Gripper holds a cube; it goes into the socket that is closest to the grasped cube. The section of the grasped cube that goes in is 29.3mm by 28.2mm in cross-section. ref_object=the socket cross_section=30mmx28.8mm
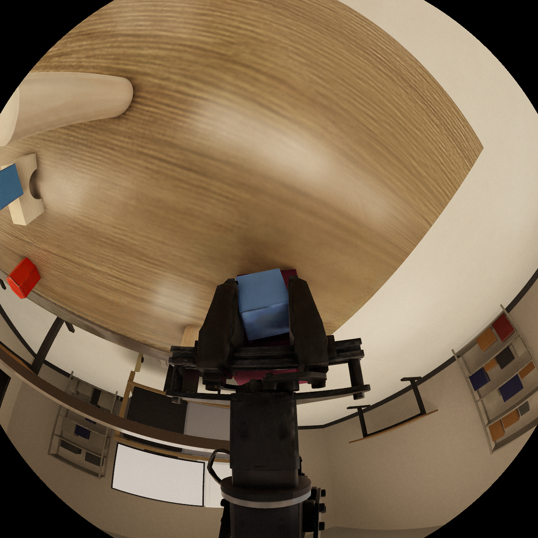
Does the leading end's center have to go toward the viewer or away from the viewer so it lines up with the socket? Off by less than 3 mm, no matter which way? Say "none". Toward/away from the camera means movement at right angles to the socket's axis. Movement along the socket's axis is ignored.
none
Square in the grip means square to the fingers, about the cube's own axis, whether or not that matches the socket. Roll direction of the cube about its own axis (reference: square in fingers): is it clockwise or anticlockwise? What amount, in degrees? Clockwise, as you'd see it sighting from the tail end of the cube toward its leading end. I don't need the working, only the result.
11 deg anticlockwise
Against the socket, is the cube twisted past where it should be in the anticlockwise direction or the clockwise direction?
anticlockwise
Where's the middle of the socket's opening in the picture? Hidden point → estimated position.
(270, 323)
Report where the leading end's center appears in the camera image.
(266, 319)
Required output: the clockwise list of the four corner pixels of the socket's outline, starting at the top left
(249, 308), (289, 304), (294, 339), (249, 343)
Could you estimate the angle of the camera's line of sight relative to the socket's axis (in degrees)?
37
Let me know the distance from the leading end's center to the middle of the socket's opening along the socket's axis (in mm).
3.5
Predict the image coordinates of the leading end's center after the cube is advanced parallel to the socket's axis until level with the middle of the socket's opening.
(266, 322)
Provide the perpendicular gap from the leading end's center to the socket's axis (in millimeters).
2.6
